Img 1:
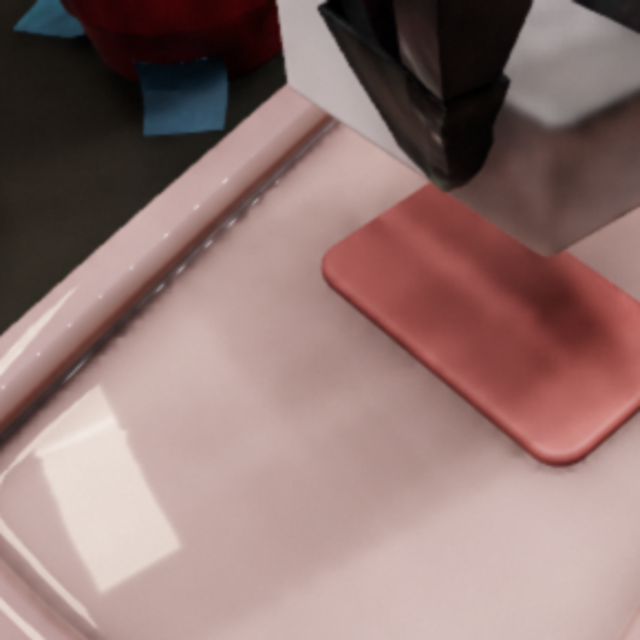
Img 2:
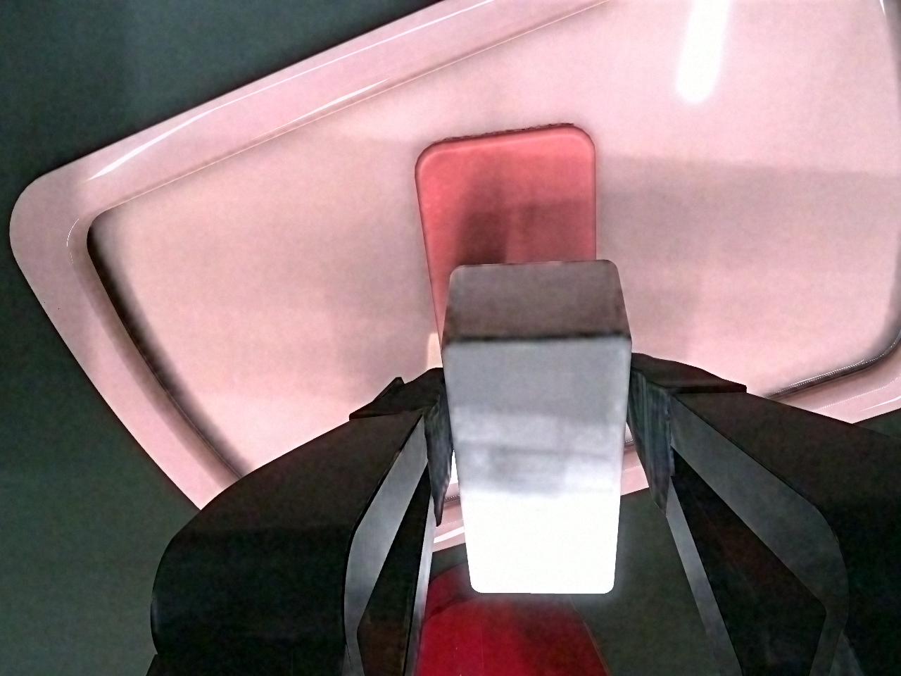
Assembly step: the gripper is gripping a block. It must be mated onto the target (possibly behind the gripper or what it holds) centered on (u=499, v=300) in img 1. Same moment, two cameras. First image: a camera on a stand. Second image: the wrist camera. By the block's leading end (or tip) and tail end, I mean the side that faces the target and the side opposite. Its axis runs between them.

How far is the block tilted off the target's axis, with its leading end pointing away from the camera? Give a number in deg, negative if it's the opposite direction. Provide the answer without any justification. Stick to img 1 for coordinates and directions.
-8

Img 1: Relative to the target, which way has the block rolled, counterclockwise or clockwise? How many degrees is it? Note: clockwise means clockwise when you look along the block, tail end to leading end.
Clockwise, 1°

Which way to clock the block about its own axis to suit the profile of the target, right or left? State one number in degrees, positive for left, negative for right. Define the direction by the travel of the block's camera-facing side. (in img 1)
-1

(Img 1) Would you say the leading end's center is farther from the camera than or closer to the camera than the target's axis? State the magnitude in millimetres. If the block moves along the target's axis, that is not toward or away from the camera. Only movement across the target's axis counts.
Farther, 6.1 mm

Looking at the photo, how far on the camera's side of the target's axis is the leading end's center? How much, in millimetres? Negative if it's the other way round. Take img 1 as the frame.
-6.1

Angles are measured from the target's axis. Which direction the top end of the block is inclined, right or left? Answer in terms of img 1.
It is inclined to the right.

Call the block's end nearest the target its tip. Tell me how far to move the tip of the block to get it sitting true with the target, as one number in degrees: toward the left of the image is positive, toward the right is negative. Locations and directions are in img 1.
-3°
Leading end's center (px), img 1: (468, 142)
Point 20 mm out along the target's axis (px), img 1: (497, 232)
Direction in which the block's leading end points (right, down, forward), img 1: [-0.02, 0.68, 0.73]
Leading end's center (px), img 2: (536, 397)
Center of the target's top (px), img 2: (514, 284)
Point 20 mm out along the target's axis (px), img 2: (525, 326)
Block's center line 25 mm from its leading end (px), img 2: (539, 486)
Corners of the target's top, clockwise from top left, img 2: (408, 148), (597, 123), (599, 393), (448, 412)
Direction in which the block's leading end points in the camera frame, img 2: [0.07, -0.62, 0.78]
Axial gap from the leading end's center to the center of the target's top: 37.1 mm
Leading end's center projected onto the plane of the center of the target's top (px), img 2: (514, 310)
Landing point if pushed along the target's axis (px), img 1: (476, 280)

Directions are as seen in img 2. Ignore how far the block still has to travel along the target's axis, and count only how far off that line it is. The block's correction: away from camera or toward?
Toward the camera.

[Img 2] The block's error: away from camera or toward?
Away from the camera.

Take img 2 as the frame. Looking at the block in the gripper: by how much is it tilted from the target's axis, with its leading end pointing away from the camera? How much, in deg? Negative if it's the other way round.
-3

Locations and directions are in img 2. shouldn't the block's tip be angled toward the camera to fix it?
no
